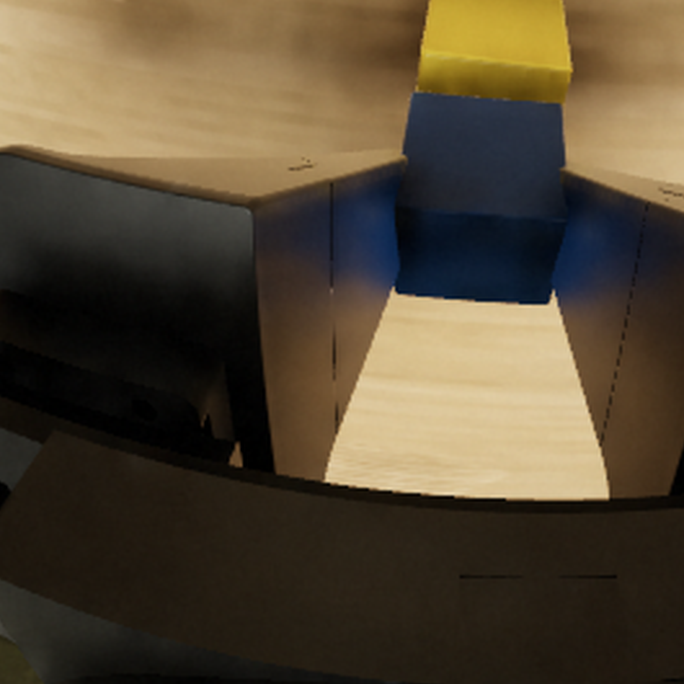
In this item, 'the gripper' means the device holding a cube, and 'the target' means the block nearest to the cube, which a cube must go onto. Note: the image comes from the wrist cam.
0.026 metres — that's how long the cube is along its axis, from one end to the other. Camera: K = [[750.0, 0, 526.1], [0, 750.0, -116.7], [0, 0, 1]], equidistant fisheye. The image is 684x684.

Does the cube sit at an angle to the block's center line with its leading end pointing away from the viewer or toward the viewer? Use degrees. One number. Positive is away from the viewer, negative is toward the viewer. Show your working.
If it were straight, the cube would be seen about 41° from end-on
It's seen about 45° from end-on
Its back end leans 45 - 41 = 4° away from the viewer, so its leading end points toward the viewer
Answer: -4
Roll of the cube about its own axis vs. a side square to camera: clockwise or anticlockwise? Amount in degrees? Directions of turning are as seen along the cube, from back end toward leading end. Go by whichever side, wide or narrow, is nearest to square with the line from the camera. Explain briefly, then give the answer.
Across its leading end, its midline runs from (410, 138) to (553, 150)
Square to the camera, that would run from (410, 140) to (554, 148)
So it's rolled about 2° clockwise
Answer: clockwise, 2°
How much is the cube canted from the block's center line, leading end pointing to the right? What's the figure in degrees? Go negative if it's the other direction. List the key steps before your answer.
Leading end at (482, 145)
20 mm back along its center line: (477, 233)
If it were straight, that would be at (479, 227)
The difference has a component of 1.5 px to the left
At about 6.4 px/mm, that's 1.5 / 6.4 = 0.2 mm
Its back end leans asin(0.2 / 20) = 1° that way, so its leading end points to the right
Answer: 1
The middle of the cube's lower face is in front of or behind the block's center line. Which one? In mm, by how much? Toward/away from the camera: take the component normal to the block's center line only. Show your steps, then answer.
Leading end at (482, 145), block at (487, 120)
Gap along the axis ≈ 7.6 mm
Pushed straight on, it lands at (483, 119)
Its miss has a component of 1.4 px toward the viewer
Scale that way ≈ 4.12 px/mm
Offset = 1.4 / 4.12 = 0.3 mm
Answer: in front, 0.3 mm
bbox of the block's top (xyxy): [407, 51, 574, 180]
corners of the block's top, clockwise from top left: (420, 51), (574, 70), (546, 180), (407, 164)
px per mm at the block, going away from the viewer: 4.1
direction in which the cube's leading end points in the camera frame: [-0.01, -0.43, 0.90]
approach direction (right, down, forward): [-0.03, -0.36, 0.93]
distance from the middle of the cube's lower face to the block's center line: 0.8 mm
